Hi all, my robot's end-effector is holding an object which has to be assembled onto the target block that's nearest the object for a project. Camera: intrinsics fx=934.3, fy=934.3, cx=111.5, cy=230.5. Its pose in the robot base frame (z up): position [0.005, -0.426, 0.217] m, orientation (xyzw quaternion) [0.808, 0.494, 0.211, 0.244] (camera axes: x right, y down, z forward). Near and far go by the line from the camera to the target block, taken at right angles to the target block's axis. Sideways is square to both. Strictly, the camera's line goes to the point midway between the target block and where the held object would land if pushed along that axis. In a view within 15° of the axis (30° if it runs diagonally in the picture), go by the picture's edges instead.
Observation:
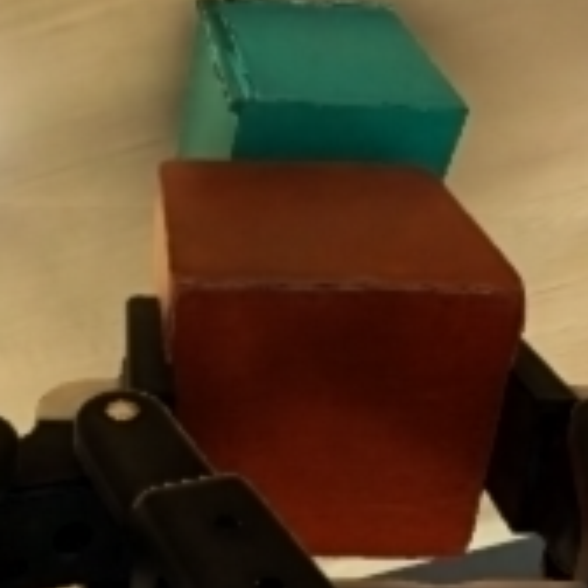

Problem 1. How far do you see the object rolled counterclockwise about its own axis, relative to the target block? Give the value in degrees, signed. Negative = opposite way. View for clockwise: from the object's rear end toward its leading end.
4
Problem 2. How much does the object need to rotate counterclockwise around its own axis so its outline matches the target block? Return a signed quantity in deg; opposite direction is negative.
-4
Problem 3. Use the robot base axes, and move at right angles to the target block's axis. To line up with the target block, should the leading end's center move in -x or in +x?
-x
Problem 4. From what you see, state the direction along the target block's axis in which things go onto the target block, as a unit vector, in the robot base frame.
[0.00, 0.00, -1.00]
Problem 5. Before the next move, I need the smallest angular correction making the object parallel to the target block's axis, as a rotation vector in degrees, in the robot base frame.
[0, 14, 0]
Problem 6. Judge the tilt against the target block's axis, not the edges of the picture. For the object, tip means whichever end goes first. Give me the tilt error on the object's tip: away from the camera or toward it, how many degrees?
Away from the camera, 14°
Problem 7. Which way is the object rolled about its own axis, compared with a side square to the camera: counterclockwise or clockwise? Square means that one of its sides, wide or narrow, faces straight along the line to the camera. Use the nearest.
clockwise
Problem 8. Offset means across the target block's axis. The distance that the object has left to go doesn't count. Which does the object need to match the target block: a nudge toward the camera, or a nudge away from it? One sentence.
It needs a nudge toward the camera.
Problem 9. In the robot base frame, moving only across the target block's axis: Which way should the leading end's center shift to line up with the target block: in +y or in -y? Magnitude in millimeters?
14.5 mm +y
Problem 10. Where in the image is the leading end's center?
(279, 278)
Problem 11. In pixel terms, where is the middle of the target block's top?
(327, 202)
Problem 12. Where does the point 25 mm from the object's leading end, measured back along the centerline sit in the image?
(302, 345)
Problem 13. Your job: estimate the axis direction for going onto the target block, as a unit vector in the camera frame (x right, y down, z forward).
[-0.10, -0.60, 0.79]
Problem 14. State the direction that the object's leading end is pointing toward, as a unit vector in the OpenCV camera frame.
[0.00, -0.42, 0.91]
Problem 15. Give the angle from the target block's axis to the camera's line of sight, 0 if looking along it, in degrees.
40
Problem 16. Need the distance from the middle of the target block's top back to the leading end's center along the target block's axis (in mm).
8.1
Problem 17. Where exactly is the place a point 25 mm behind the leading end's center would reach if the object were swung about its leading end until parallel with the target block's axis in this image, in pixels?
(313, 368)
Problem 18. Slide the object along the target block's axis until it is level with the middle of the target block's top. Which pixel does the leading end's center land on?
(270, 252)
